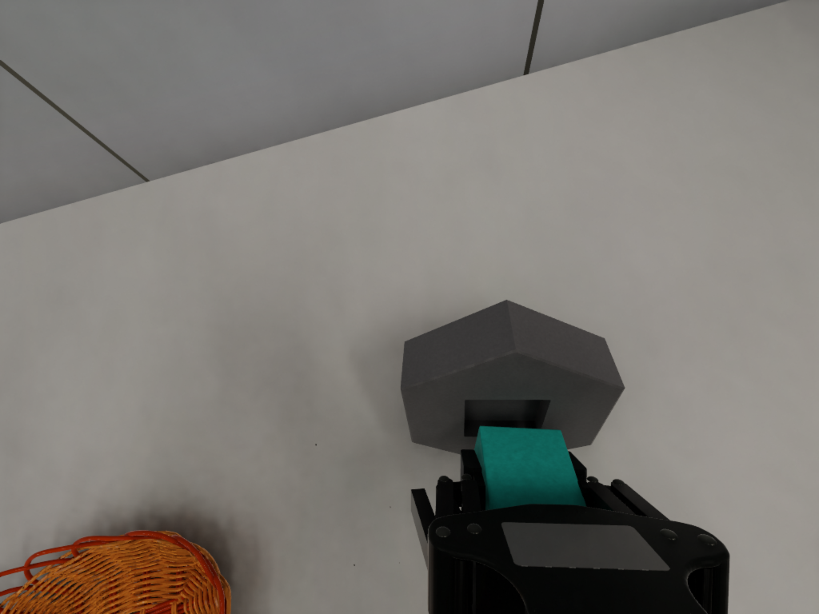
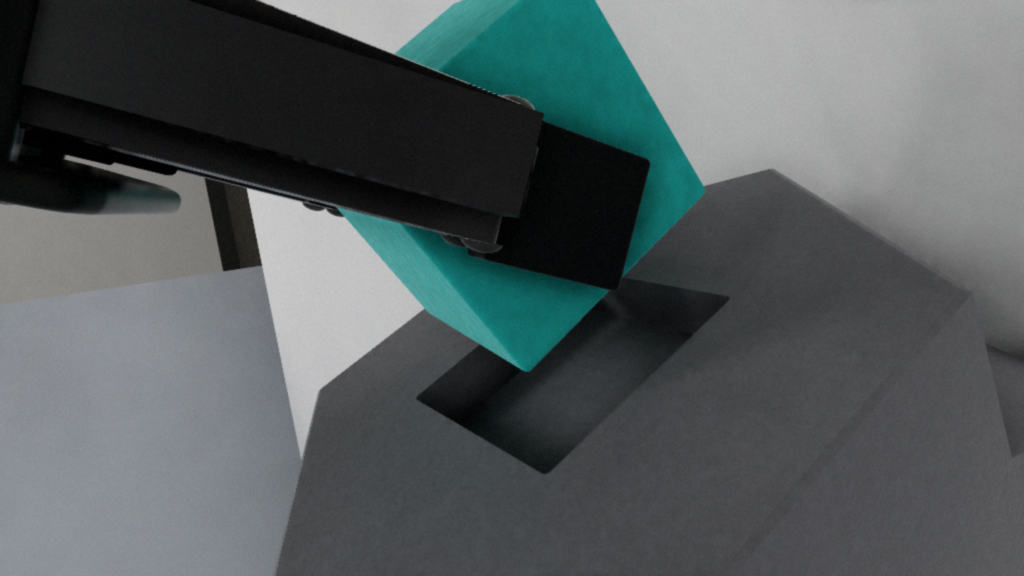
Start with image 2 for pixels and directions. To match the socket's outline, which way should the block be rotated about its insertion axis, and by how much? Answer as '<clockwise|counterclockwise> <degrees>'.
counterclockwise 6
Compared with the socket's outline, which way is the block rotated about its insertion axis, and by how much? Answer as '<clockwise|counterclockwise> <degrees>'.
clockwise 6
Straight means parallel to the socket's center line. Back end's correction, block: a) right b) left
a
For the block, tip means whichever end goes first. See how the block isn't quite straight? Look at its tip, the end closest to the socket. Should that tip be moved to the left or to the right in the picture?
Left
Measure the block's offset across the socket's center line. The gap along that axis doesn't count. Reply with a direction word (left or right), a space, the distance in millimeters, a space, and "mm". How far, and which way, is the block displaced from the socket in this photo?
right 6.2 mm
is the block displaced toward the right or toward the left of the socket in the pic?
toward the right
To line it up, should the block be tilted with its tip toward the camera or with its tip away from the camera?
Tilt it 3° with its tip toward the camera.
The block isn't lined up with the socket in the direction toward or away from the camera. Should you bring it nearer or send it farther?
Nearer
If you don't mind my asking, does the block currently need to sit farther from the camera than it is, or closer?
closer
